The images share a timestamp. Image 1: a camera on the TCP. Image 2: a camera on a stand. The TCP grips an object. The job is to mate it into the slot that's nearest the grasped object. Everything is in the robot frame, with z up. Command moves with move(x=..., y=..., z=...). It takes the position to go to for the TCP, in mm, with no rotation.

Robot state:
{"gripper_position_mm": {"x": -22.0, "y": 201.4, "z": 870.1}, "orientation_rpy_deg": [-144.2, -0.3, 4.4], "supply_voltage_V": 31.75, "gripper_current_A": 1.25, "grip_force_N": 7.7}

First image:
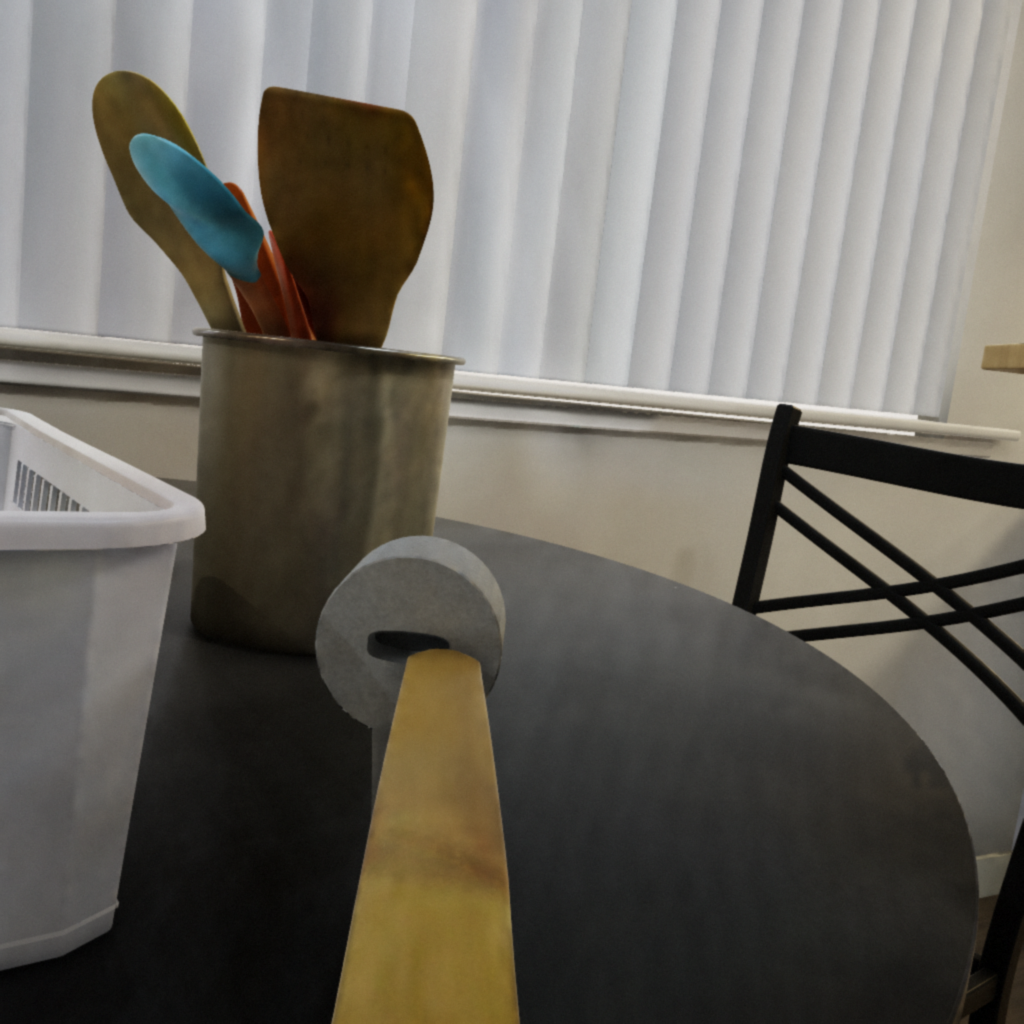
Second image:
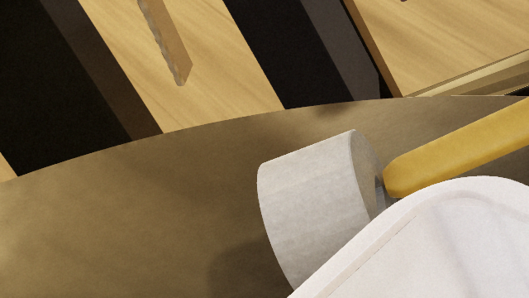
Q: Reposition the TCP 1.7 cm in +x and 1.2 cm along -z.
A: move(x=-5.0, y=201.4, z=858.1)
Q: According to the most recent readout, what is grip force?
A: 7.7 N
